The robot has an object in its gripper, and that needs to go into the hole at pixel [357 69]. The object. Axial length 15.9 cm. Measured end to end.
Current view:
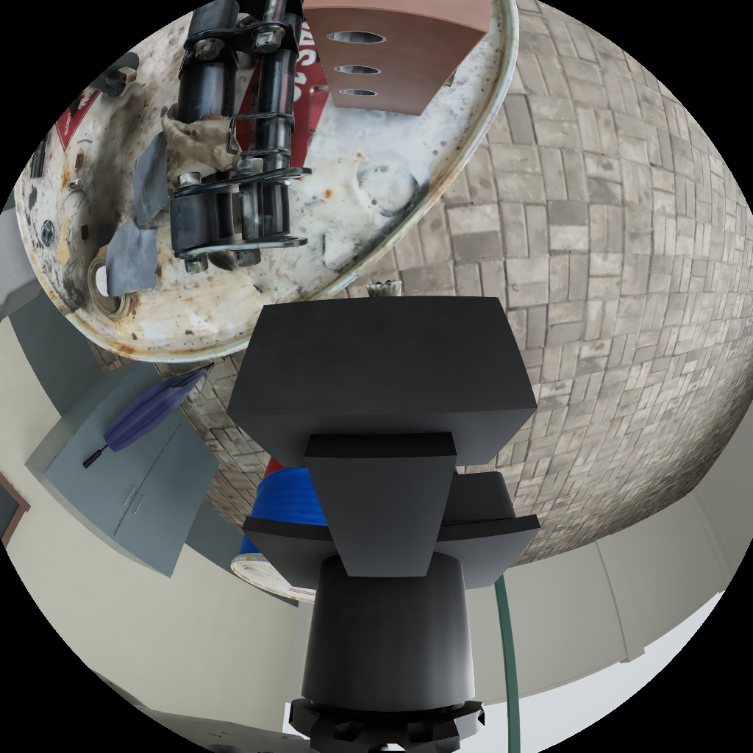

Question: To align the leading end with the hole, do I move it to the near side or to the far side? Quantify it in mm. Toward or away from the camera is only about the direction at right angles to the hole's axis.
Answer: far side, 9 mm

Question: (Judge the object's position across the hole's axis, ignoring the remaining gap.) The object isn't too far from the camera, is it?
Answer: No, it isn't.

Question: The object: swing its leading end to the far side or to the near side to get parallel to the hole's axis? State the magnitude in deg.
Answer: far side, 2°
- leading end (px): (383,281)
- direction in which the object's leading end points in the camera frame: [-0.06, -0.80, -0.60]
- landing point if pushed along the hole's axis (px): (412,67)

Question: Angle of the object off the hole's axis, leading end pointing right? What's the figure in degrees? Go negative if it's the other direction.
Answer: -10

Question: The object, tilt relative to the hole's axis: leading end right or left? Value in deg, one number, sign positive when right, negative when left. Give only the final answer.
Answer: -10
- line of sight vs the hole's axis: 63°
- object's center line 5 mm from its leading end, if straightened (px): (382,291)
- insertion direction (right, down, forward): [0.11, -0.82, -0.56]
